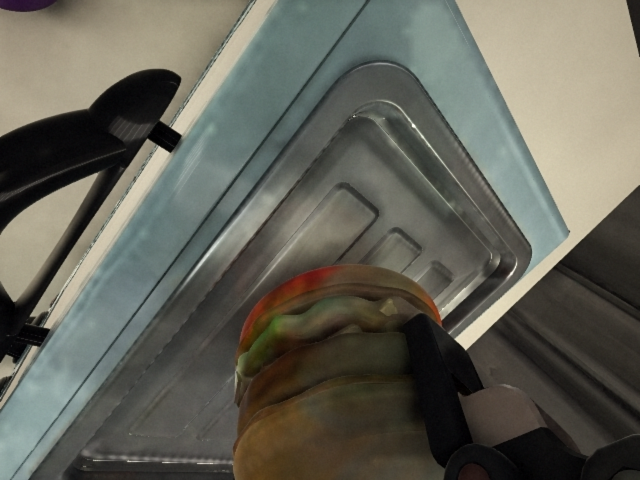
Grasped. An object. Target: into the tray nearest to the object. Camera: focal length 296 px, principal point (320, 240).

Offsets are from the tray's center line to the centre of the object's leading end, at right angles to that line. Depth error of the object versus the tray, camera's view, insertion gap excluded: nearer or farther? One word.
nearer
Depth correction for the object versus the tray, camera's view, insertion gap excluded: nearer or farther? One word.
farther
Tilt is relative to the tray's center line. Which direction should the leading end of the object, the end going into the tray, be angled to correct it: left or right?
left
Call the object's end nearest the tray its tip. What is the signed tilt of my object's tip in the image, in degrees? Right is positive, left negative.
12.6°
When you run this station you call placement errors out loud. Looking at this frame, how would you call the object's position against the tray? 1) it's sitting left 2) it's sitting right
2
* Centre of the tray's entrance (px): (308, 367)
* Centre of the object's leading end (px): (339, 332)
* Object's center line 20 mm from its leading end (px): (348, 379)
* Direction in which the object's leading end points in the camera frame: [-0.11, -0.57, 0.81]
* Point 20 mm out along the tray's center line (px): (321, 407)
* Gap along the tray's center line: 9.9 mm
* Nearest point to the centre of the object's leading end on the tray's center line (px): (314, 386)
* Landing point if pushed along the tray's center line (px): (330, 315)
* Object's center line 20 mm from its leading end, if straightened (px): (360, 375)
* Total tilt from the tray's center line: 12.6 degrees
